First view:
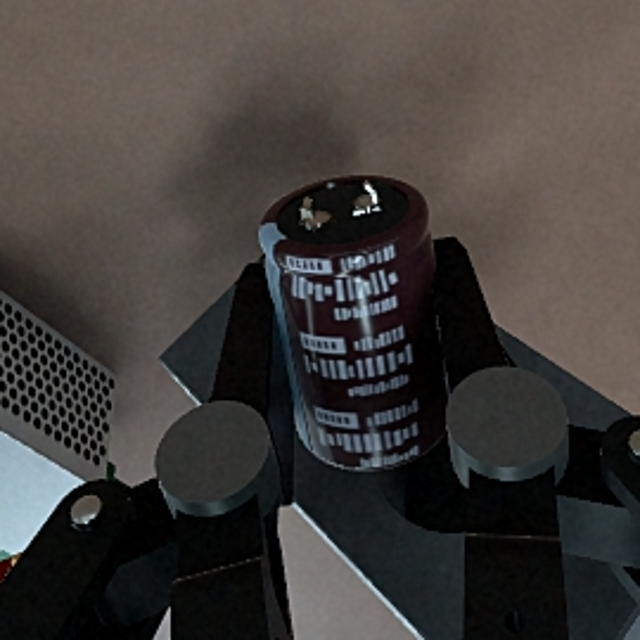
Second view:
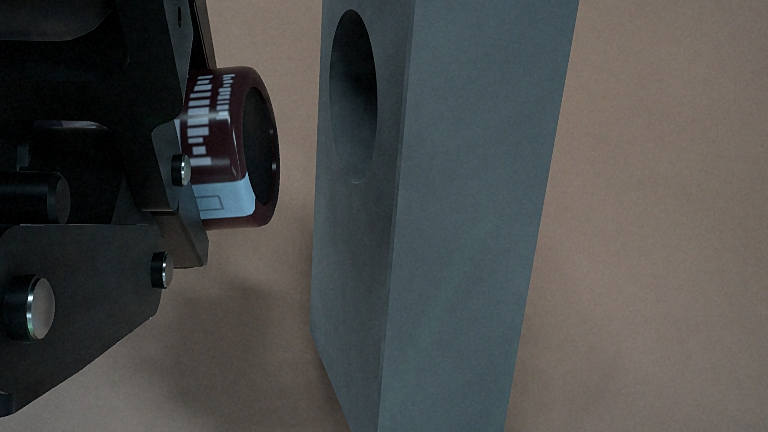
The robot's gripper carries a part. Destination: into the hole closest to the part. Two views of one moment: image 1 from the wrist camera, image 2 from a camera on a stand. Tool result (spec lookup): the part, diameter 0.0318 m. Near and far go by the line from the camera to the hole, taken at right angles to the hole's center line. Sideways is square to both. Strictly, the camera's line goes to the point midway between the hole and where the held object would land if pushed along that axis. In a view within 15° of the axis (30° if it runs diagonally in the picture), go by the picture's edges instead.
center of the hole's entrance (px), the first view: (453, 443)
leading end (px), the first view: (375, 415)
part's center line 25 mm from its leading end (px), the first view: (358, 308)
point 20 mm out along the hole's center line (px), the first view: (430, 398)
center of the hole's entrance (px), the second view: (350, 97)
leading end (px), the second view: (261, 146)
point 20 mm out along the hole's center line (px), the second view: (256, 100)
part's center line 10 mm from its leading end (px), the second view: (212, 150)
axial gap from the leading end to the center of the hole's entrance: 20.7 mm
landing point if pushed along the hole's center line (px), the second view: (362, 142)
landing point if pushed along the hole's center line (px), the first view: (402, 460)
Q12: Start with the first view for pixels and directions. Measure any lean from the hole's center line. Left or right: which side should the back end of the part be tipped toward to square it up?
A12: Left
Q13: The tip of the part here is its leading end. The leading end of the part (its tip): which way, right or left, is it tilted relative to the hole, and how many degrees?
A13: Left, 17°
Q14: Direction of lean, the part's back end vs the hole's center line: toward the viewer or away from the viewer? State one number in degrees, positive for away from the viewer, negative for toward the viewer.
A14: 18
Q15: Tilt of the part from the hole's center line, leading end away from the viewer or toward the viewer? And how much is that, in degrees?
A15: 18° toward
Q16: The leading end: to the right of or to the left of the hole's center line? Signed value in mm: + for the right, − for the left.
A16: -11.1
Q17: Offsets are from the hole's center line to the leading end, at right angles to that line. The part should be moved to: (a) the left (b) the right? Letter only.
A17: b
